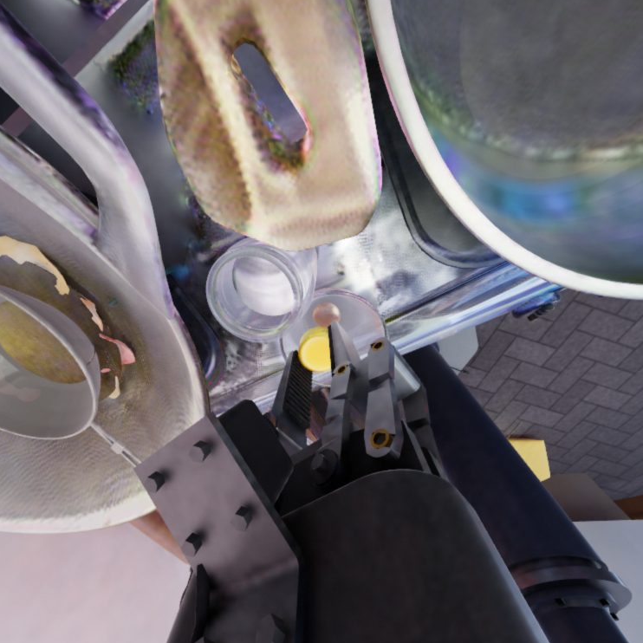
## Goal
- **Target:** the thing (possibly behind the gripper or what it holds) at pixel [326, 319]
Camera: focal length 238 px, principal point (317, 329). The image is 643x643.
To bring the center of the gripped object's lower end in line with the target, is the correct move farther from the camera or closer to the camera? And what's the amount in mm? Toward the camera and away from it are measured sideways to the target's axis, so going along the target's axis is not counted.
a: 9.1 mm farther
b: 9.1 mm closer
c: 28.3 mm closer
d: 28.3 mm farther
b
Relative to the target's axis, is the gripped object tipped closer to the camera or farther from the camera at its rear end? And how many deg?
1 deg closer
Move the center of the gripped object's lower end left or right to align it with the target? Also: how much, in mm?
4.4 mm right
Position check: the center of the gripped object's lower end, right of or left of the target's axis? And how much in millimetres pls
4.4 mm left
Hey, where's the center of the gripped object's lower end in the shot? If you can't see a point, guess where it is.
(319, 345)
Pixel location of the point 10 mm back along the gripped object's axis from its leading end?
(319, 351)
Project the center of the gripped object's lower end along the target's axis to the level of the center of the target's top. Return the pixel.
(320, 328)
